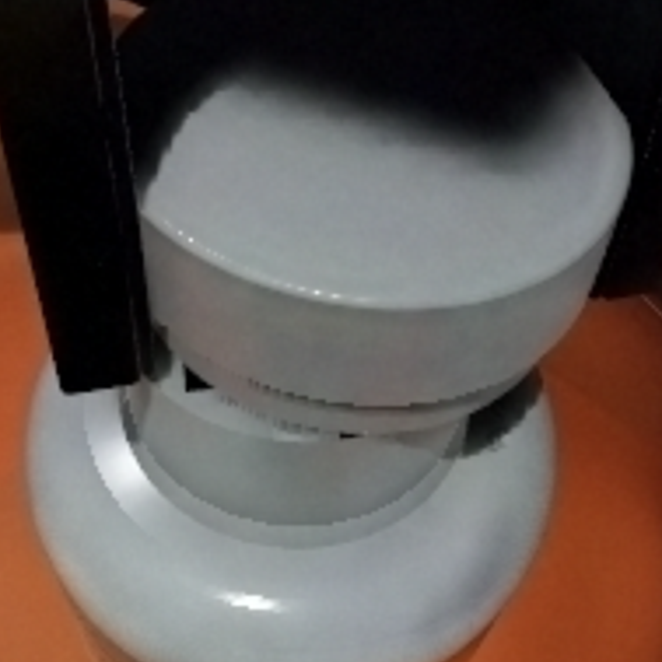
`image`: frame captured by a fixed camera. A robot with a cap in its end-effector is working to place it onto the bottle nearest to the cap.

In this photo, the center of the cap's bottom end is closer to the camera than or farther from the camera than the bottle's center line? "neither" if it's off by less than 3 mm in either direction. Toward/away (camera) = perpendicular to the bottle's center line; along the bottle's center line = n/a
neither
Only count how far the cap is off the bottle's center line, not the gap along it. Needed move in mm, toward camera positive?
2.2 mm
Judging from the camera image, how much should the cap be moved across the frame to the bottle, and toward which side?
4.1 mm toward the left
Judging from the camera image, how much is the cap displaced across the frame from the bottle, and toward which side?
4.1 mm toward the right
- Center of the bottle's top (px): [299, 274]
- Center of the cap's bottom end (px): [350, 244]
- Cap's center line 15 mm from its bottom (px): [365, 104]
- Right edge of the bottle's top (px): [491, 290]
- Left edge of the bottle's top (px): [110, 262]
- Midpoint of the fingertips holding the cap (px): [344, 261]
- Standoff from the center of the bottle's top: 1.7 mm
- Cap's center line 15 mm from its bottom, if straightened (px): [360, 105]
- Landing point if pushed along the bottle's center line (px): [349, 258]
